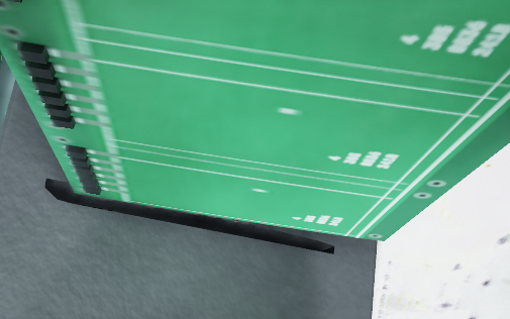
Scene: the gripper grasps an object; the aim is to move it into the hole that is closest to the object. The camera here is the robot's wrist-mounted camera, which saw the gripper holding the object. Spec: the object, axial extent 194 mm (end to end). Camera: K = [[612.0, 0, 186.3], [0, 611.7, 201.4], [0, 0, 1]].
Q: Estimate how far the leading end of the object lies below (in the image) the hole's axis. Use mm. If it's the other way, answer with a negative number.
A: 2

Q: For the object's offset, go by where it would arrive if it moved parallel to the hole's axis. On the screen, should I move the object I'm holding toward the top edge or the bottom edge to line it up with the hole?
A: top

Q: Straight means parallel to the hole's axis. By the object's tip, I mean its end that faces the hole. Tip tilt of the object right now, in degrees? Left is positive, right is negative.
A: -15°

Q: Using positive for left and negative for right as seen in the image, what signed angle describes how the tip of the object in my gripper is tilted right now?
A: -15°

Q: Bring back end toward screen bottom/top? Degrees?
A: Toward screen bottom, 3°

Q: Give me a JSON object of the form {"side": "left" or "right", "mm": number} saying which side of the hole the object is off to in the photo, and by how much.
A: {"side": "right", "mm": 5}

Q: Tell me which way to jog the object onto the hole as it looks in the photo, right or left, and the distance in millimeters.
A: Left, 5 millimeters
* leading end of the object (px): (228, 215)
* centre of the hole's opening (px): (197, 217)
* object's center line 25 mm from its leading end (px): (236, 182)
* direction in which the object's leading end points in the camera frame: [-0.01, 0.31, 0.95]
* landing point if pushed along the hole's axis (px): (214, 224)
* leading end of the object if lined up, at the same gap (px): (209, 208)
